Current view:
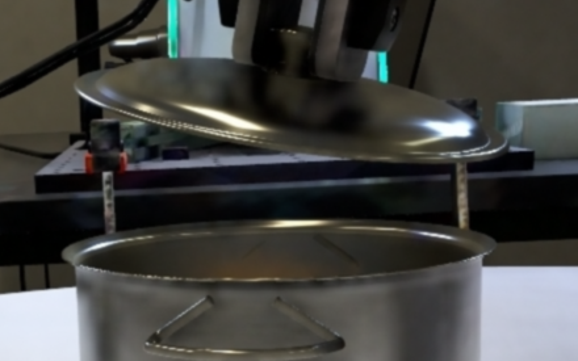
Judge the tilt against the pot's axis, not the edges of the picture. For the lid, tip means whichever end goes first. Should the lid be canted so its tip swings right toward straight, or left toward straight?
Right
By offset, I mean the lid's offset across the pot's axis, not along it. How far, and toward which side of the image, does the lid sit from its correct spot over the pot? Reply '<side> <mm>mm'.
right 3.6mm
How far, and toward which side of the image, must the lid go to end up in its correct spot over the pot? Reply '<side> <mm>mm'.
left 3.6mm
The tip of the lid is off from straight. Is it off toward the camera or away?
away
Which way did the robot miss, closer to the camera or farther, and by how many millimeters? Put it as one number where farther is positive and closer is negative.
+8.3 mm
